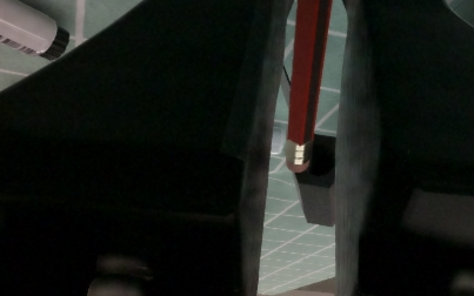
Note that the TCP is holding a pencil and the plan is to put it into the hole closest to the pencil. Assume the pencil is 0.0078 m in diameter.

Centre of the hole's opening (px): x=318, y=159
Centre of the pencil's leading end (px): x=296, y=163
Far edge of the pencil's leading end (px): x=295, y=153
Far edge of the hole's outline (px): x=315, y=144
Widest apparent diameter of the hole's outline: 33 px
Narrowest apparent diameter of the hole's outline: 31 px
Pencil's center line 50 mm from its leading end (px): x=307, y=59
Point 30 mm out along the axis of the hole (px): x=314, y=122
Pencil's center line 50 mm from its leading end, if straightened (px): x=281, y=90
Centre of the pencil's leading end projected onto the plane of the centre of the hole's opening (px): x=298, y=169

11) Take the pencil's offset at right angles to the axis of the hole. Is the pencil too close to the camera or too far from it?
Too close

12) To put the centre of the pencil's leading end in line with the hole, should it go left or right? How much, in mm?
Right, 6.5 mm

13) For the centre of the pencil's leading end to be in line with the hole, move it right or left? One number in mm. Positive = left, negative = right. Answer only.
-6.5

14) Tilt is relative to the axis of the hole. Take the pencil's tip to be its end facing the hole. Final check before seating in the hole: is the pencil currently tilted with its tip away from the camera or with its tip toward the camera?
It is tilted with its tip 8° toward the camera.
